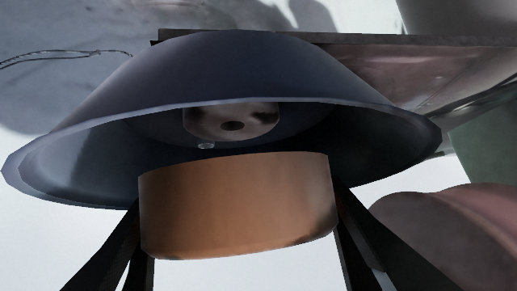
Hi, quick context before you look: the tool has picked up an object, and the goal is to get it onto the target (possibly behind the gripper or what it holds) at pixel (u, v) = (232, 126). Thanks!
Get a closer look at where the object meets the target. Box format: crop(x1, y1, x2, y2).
crop(110, 1, 400, 291)
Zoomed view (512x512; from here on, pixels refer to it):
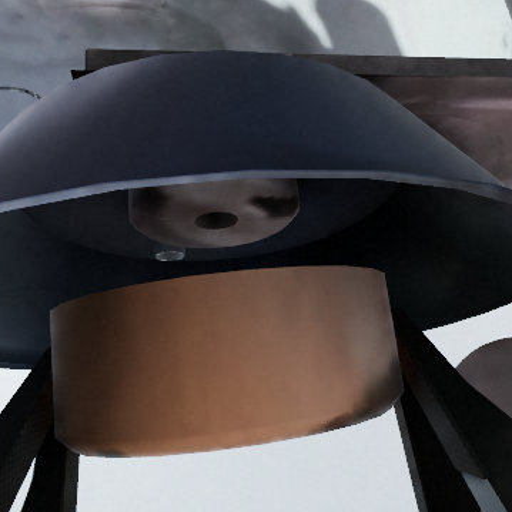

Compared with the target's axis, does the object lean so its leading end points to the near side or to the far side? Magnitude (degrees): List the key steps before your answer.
If it were straight, the object would be seen about 76° from end-on
It's seen about 83° from end-on
Its rear end leans 83 - 76 = 7° to the far side, so its leading end points to the near side
Answer: Near side, 7 degrees

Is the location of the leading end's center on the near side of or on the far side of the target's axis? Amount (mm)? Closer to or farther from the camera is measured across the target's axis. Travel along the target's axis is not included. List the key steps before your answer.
Leading end at (222, 299), target at (216, 221)
Gap along the axis ≈ 27.5 mm
Pushed straight on, it lands at (215, 212)
Its miss has a component of 8.8 px to the near side
Scale that way ≈ 1.29 px/mm
Offset = 8.8 / 1.29 = 6.8 mm
Answer: Near side, 6.8 mm

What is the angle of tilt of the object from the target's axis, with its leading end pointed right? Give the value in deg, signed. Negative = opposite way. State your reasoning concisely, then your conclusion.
Leading end at (222, 299)
30 mm back along its center line: (234, 406)
If it were straight, that would be at (231, 407)
The difference has a component of 2.9 px right
At about 3.68 px/mm, that's 2.9 / 3.68 = 0.8 mm
Its rear end leans asin(0.8 / 30) = 2° that way, so its leading end points left
Answer: -2

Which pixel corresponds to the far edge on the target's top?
(218, 249)

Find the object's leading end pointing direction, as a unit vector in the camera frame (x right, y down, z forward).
[-0.12, -0.97, 0.19]

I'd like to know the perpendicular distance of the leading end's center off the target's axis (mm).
6.8 mm
